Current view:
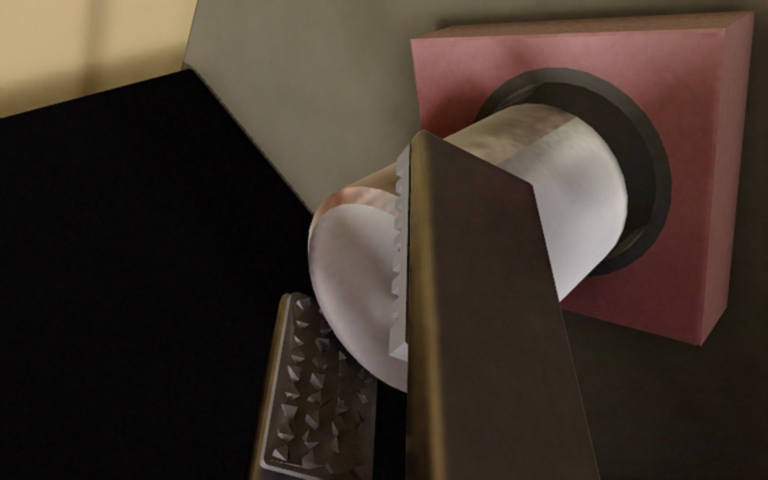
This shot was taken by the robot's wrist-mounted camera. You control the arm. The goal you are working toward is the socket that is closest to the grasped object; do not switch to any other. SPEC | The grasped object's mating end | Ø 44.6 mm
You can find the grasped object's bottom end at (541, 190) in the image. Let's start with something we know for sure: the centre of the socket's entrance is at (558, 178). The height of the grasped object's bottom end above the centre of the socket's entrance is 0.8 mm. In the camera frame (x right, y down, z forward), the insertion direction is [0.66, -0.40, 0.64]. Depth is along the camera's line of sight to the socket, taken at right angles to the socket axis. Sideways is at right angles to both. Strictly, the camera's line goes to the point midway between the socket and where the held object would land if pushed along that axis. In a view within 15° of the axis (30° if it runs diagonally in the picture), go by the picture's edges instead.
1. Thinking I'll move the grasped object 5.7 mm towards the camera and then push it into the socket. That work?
Yes. It's already straight, so go ahead.

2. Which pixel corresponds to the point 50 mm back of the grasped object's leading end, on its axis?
(415, 279)

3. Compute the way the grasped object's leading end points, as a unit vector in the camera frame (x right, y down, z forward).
[0.66, -0.40, 0.64]

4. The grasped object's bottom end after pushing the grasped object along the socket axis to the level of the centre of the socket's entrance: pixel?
(542, 189)

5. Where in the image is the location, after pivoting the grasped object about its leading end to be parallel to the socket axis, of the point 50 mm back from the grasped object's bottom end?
(415, 278)
